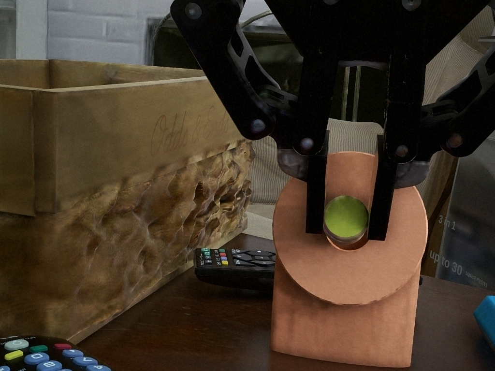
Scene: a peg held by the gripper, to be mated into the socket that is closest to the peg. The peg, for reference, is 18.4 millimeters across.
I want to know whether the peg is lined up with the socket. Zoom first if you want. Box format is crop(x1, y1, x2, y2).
crop(300, 180, 400, 280)
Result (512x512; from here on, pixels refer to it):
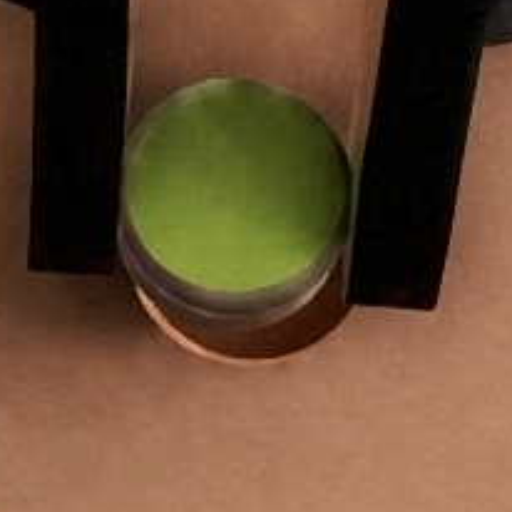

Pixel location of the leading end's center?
[227, 221]

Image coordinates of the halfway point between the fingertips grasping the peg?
[231, 217]

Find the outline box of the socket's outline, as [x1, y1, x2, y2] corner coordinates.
[127, 123, 372, 366]

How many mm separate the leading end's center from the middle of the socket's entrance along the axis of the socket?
Can't tell exactly from nearly end-on: roughly 0 to 25 mm. A look from the side would settle it.

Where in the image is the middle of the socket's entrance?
[249, 244]

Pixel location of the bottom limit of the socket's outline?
[250, 366]

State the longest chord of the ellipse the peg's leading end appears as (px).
227 px

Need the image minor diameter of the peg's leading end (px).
221 px

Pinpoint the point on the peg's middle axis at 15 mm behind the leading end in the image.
[233, 200]

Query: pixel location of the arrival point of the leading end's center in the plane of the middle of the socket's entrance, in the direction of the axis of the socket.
[229, 221]

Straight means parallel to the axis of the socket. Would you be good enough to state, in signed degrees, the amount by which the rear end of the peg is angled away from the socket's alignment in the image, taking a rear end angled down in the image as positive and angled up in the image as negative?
-7°

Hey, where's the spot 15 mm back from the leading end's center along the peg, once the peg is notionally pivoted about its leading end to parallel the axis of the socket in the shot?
[221, 222]

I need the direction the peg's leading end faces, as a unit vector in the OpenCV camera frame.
[0.10, 0.16, 0.98]

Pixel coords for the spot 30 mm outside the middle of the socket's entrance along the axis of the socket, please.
[238, 249]

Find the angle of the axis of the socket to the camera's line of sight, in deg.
2°

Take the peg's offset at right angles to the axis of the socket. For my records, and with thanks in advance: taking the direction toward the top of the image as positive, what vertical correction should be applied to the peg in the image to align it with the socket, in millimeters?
-2.0 mm

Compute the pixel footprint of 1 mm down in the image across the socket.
12.0
